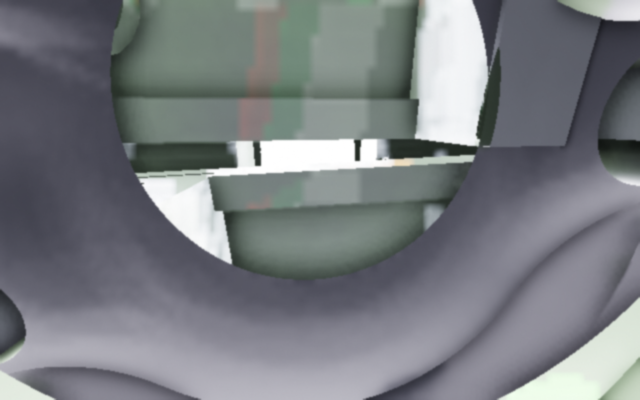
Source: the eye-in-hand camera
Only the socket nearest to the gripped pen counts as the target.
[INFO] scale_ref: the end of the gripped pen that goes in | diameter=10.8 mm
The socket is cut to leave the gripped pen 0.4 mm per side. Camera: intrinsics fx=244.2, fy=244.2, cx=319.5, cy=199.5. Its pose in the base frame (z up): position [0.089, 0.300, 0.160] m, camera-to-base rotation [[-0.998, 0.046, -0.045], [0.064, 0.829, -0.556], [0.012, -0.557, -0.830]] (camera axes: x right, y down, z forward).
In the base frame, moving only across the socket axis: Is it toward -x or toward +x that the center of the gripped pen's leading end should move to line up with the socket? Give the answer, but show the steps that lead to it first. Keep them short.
Move to the right ≈ 9.2 mm, along [-1.00, 0.00, 0.04]
Move further from the camera ≈ 4.4 mm, along [-0.04, 0.00, -1.00]
x: 9.2 × -1.0 + 4.4 × -0.04 = -9.4 mm
So: -x
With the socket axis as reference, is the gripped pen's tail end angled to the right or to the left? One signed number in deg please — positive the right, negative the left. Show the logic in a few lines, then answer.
Leading end at [305, 141]
10 mm back along its center line: [306, 155]
If it were straight, that would be at [305, 153]
The difference has a component of 0.0 px to the right
At about 1.83 px/mm, that's 0.0 / 1.83 = 0.0 mm
Its tail end leans asin(0.0 / 10) = 0° that way
So: 0
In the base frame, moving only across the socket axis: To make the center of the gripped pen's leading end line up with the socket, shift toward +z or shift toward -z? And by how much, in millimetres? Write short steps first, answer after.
Move to the right ≈ 9.2 mm, along [-1.00, 0.00, 0.04]
Move further from the camera ≈ 4.4 mm, along [-0.04, 0.00, -1.00]
z: 9.2 × 0.04 + 4.4 × -1.0 = -4.0 mm
So: 4.0 mm -z
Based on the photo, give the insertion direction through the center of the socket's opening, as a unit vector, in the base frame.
[0.00, -1.00, 0.00]
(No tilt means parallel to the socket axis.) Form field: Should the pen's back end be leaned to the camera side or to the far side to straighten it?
The back end should be leaned 9° to the camera side.
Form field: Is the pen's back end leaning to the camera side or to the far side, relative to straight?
The back end leans 9° to the far side.
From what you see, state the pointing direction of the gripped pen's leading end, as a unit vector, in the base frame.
[0.01, -0.99, 0.15]
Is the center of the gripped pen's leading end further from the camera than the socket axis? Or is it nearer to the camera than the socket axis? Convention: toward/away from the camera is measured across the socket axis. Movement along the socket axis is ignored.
Nearer
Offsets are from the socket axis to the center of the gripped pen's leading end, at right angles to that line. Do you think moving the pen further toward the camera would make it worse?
Yes
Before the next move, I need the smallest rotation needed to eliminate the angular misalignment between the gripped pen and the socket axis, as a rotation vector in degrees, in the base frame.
[9, 0, 0]
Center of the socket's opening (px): [321, 140]
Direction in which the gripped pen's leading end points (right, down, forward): [-0.07, -0.90, 0.42]
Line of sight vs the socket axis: 43°
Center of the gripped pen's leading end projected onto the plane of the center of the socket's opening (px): [305, 136]
